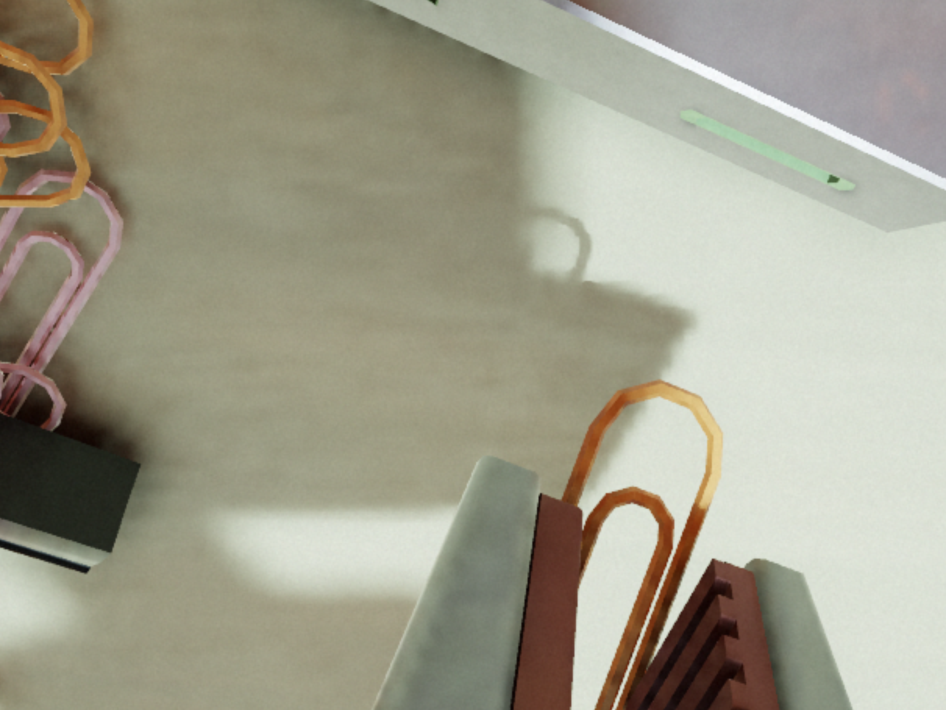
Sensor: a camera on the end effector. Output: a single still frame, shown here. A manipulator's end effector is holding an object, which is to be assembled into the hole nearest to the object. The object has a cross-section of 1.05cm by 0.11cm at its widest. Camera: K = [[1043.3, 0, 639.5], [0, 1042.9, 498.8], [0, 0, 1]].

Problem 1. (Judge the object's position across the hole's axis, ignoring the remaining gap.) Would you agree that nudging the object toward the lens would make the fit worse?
Yes
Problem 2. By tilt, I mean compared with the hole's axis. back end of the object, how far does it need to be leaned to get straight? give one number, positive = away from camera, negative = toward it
+4°
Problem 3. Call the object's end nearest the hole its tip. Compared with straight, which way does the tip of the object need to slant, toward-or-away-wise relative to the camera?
Toward the camera
